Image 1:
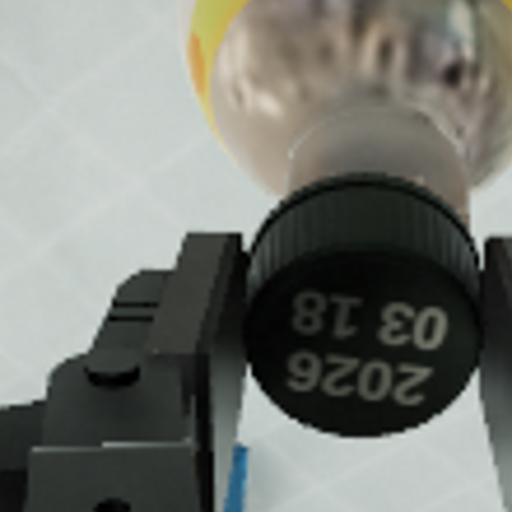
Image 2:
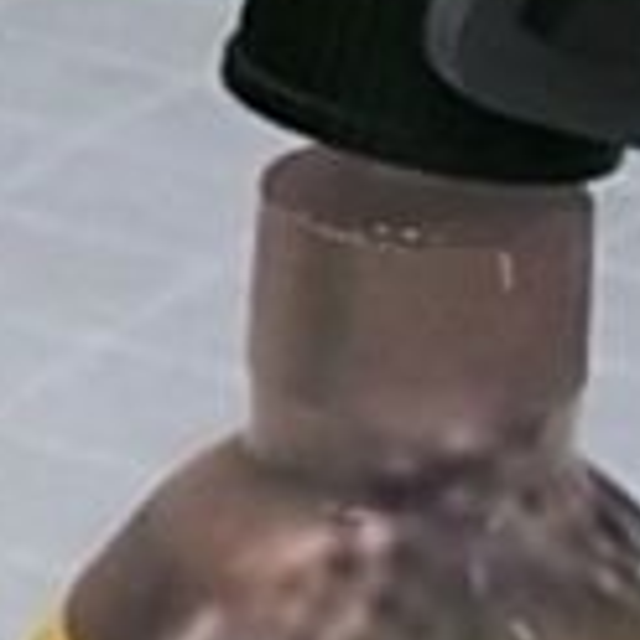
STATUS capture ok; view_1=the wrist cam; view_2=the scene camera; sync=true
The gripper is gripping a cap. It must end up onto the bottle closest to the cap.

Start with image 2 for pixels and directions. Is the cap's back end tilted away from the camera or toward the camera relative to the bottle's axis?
Away

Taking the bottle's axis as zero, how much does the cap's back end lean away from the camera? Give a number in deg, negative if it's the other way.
+5

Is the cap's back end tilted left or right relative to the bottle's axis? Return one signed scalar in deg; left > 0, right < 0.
-8

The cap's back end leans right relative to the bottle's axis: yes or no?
Yes

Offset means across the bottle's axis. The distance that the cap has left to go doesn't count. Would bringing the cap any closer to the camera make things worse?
No

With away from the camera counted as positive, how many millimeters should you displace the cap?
-1.7 mm

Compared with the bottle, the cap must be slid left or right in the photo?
Right

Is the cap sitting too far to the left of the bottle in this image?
Yes
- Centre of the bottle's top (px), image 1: (377, 249)
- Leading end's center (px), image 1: (363, 275)
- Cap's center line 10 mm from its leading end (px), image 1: (363, 319)
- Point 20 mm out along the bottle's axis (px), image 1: (380, 355)
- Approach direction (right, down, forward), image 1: [-0.01, -0.55, 0.84]
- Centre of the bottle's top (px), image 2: (427, 193)
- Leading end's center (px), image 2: (421, 117)
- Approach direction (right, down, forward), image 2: [-0.07, 0.94, 0.34]
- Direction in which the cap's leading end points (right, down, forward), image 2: [-0.21, 0.94, 0.26]
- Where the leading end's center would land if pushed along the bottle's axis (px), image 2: (415, 184)
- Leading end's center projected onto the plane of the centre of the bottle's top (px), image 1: (362, 249)
